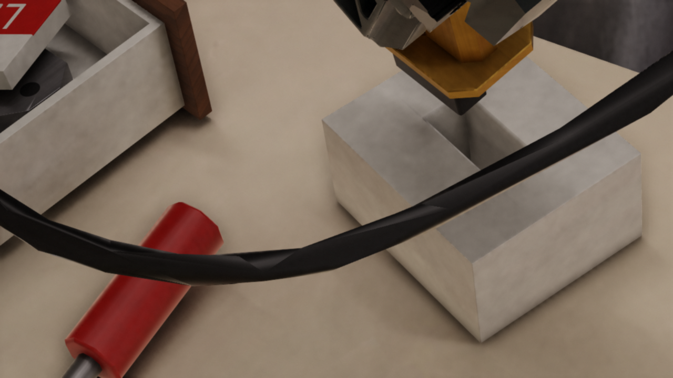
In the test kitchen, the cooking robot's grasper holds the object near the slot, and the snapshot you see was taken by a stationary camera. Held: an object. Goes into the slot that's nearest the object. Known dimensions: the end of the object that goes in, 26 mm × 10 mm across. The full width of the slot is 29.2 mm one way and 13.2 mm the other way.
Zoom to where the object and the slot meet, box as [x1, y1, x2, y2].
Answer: [350, 0, 630, 280]
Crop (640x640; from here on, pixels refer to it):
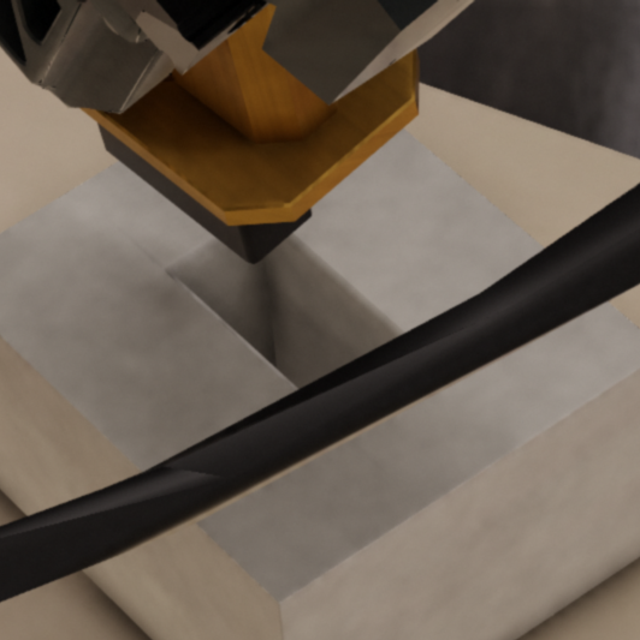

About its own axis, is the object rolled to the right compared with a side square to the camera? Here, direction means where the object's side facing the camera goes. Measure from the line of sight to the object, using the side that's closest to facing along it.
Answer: Yes

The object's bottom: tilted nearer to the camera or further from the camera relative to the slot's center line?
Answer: Further

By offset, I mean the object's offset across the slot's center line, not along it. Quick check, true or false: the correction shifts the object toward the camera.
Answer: True

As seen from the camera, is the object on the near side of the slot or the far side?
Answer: far

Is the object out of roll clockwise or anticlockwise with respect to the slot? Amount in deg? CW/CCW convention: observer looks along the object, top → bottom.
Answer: Anticlockwise, 4°

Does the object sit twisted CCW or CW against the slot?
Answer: It sits twisted 4° CCW.

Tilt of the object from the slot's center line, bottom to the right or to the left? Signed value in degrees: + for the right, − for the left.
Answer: 6

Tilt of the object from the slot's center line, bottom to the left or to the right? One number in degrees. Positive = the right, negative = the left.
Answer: 6

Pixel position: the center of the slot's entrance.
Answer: x=293, y=310

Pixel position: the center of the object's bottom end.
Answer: x=209, y=183

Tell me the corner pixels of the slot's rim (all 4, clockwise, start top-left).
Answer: x=166, y=268, x=260, y=209, x=422, y=352, x=327, y=414

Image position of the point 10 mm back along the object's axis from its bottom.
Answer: x=194, y=131

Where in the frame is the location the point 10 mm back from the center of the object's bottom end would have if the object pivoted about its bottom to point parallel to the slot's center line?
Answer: x=202, y=122

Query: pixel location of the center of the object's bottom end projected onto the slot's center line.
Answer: x=282, y=200

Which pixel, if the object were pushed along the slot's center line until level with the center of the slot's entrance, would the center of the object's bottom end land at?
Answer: x=221, y=292
